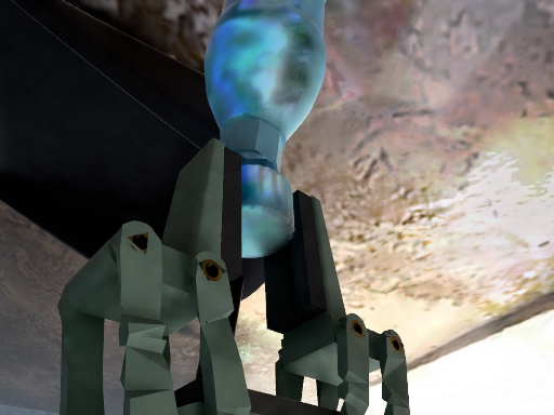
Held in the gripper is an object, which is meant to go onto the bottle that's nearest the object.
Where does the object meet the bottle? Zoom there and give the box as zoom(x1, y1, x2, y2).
zoom(190, 110, 330, 250)
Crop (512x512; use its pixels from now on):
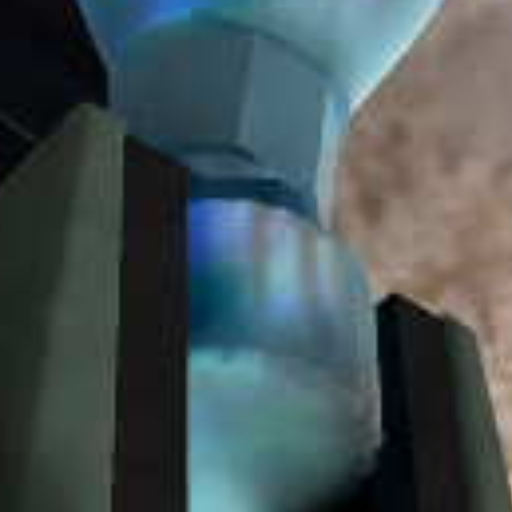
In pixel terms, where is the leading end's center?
(219, 305)
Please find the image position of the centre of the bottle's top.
(208, 220)
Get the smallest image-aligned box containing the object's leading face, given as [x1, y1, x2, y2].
[65, 196, 372, 401]
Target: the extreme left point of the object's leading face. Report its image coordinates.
(65, 293)
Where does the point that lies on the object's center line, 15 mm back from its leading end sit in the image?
(219, 419)
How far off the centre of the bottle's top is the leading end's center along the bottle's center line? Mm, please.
13 mm
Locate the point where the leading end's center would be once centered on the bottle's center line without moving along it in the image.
(191, 316)
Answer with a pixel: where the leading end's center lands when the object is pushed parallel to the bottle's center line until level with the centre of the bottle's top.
(235, 209)
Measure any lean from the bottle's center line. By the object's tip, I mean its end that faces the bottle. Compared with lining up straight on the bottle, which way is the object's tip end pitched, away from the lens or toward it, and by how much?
Away from the lens, 7°
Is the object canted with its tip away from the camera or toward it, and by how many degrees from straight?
Tip away from the camera, 7°
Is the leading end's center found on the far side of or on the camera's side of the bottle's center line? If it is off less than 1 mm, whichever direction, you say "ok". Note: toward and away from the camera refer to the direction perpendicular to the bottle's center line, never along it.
Camera's side
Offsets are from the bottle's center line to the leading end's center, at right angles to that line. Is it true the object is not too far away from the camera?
Yes
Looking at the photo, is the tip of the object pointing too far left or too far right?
It's pointing too far left.
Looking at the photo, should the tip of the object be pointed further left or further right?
It should be pointed further right.
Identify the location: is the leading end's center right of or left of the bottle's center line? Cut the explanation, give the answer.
Right
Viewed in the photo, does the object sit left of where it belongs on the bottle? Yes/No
No
